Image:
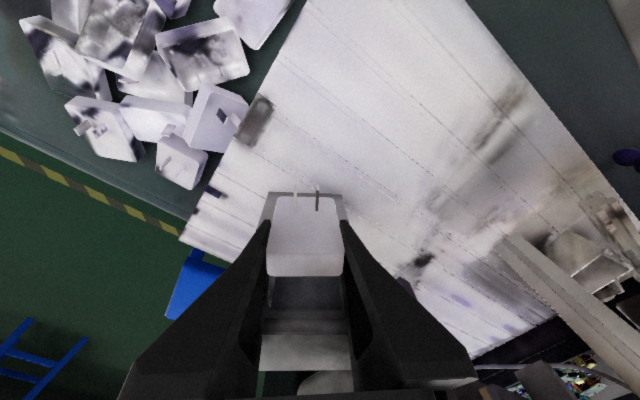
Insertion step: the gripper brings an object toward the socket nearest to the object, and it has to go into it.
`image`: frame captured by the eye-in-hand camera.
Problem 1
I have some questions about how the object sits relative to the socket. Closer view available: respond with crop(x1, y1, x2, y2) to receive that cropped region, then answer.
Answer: crop(220, 200, 420, 400)
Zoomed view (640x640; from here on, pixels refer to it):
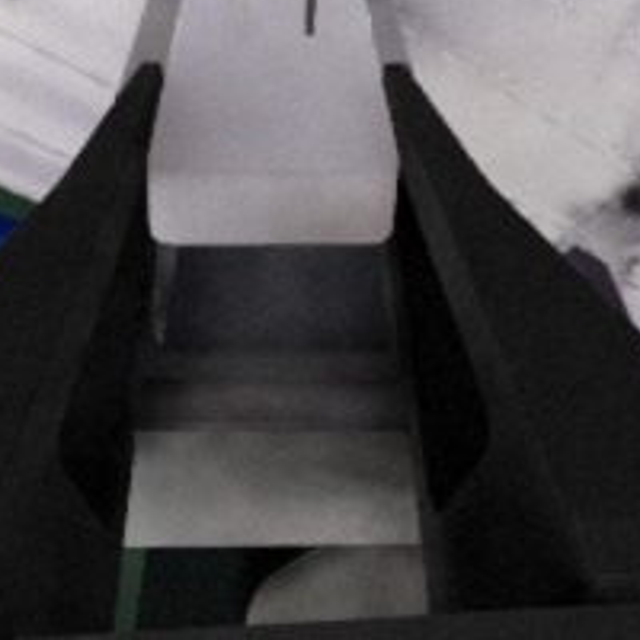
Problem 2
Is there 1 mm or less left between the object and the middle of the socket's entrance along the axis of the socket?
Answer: no
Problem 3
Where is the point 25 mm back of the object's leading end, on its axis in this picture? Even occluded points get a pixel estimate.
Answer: [276, 12]
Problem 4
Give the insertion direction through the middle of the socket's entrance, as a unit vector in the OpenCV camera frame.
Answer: [-0.07, 0.86, 0.50]
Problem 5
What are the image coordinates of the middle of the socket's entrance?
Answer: [281, 215]
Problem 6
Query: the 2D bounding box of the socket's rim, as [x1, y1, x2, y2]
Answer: [149, 117, 408, 352]
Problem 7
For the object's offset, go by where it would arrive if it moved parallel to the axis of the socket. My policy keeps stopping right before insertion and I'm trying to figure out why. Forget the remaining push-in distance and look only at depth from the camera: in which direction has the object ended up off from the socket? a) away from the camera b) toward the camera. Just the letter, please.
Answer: a
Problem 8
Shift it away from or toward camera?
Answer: Toward
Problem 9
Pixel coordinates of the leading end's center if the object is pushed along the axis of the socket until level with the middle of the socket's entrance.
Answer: [269, 206]
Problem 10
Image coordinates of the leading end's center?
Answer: [272, 129]
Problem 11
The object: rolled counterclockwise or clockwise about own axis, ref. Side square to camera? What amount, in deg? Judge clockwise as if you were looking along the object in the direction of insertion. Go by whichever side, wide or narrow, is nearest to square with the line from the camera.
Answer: counterclockwise, 1 degree
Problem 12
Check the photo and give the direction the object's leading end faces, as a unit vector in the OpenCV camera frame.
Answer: [-0.06, 0.86, 0.51]
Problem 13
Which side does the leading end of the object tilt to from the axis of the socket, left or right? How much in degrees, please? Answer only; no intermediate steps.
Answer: right, 1 degree
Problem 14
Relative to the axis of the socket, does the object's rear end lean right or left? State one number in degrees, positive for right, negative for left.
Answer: -1
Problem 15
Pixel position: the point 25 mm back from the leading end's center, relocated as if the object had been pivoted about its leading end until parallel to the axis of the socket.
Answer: [278, 12]
